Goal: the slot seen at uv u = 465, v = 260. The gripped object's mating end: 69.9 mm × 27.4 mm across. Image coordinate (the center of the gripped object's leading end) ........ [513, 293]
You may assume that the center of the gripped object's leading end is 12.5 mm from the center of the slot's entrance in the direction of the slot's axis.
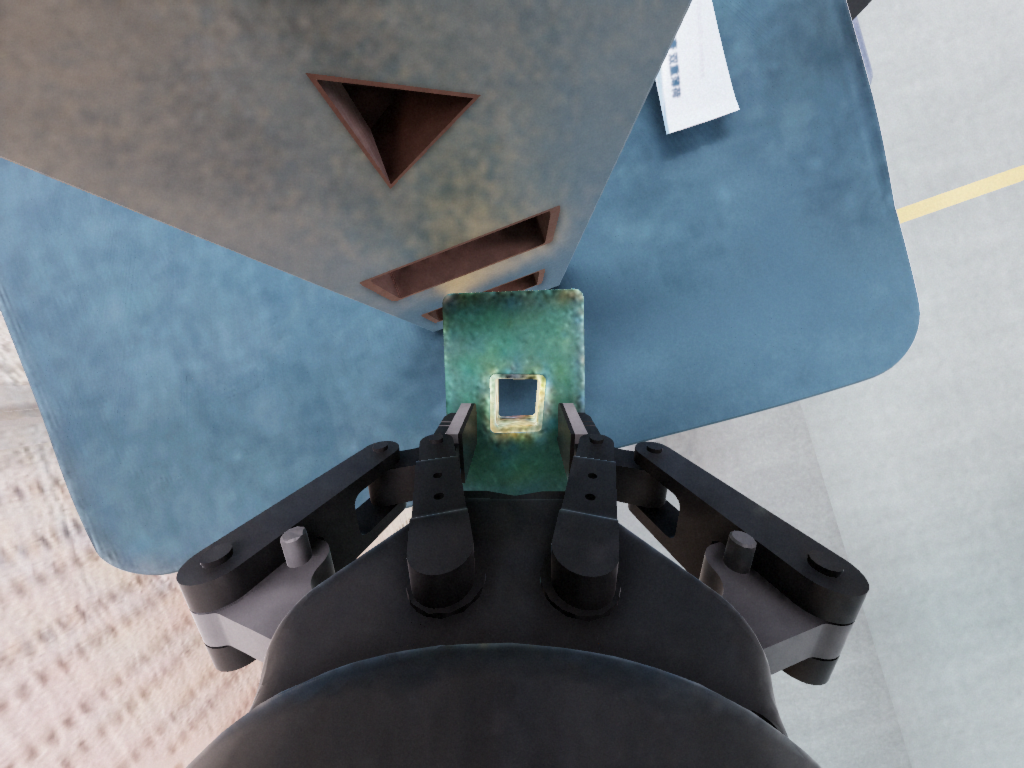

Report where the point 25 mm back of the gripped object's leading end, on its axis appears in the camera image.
[514, 341]
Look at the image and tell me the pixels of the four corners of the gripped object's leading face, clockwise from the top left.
[444, 291], [581, 287], [572, 295], [456, 299]
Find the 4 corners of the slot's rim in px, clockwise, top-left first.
[368, 280], [551, 210], [544, 243], [400, 298]
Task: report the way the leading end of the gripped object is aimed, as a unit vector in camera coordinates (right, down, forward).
[-0.02, -0.99, -0.14]
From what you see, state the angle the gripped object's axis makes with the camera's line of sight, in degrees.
82
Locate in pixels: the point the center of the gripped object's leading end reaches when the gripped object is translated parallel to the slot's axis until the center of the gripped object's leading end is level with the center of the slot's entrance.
[505, 271]
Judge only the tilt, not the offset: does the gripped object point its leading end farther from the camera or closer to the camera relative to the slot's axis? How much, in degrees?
5 deg closer
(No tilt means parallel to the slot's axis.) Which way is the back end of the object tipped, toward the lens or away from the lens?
Away from the lens
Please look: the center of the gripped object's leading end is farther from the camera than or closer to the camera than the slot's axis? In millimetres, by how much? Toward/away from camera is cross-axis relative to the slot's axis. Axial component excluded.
33.2 mm farther
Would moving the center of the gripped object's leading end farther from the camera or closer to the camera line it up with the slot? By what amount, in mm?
33.2 mm closer
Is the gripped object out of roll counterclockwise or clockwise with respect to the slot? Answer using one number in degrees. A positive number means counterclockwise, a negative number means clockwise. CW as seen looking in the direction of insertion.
1
